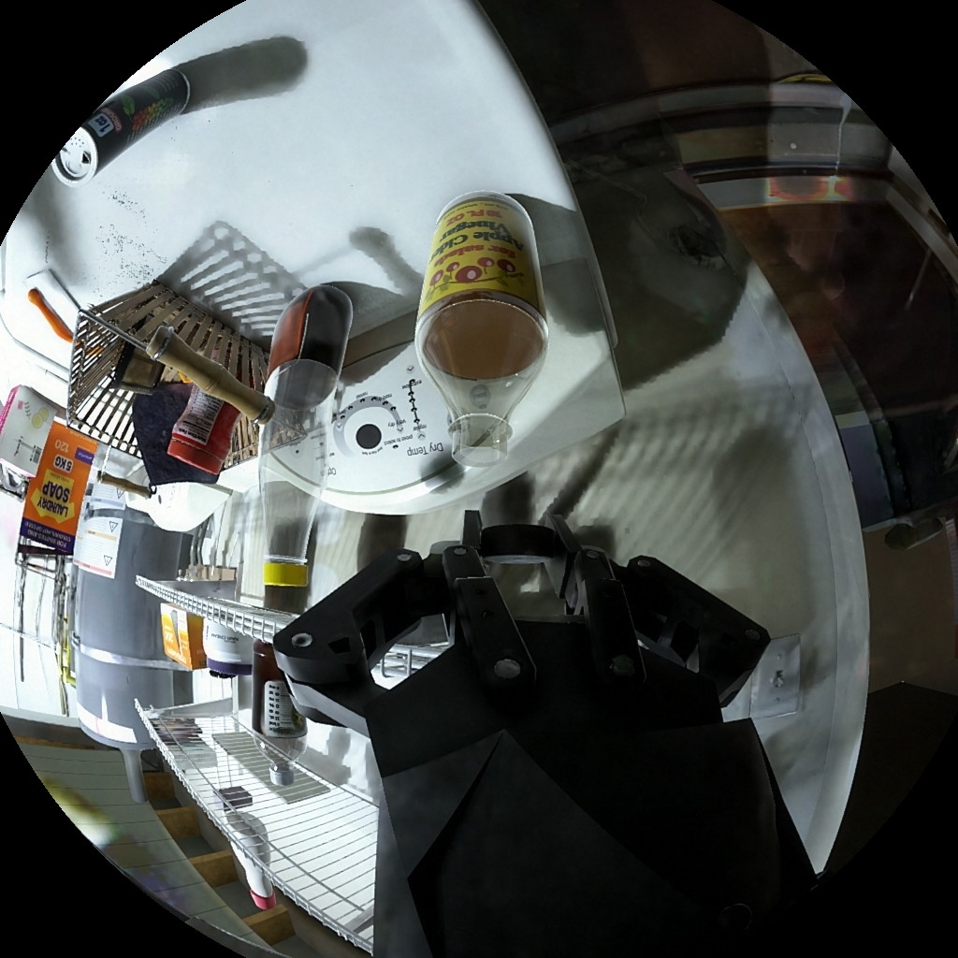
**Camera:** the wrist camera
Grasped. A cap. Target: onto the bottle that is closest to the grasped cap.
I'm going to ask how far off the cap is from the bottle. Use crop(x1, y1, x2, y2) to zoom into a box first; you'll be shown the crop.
crop(390, 350, 640, 600)
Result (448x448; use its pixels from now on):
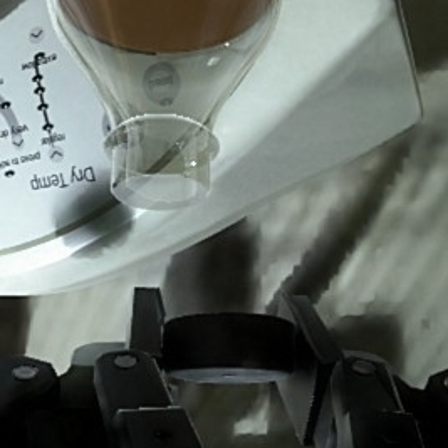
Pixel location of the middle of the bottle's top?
[160, 193]
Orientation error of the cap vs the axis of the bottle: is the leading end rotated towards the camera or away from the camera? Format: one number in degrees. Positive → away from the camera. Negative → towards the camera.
0
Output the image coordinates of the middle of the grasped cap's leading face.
[229, 326]
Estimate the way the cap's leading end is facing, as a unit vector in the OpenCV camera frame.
[0.04, -0.94, 0.34]
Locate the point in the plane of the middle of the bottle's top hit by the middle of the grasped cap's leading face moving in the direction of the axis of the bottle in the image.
[226, 195]
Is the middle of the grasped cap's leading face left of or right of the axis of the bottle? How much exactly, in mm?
Right, 16 mm
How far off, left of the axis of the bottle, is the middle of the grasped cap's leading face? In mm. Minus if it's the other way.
-16
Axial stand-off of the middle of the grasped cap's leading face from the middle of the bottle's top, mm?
33 mm
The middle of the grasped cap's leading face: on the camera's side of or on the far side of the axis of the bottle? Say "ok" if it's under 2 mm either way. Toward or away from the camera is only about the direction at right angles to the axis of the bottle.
ok
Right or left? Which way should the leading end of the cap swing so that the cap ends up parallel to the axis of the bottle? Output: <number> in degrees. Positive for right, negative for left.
-1
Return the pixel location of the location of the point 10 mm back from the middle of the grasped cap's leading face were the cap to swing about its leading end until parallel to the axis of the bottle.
[229, 369]
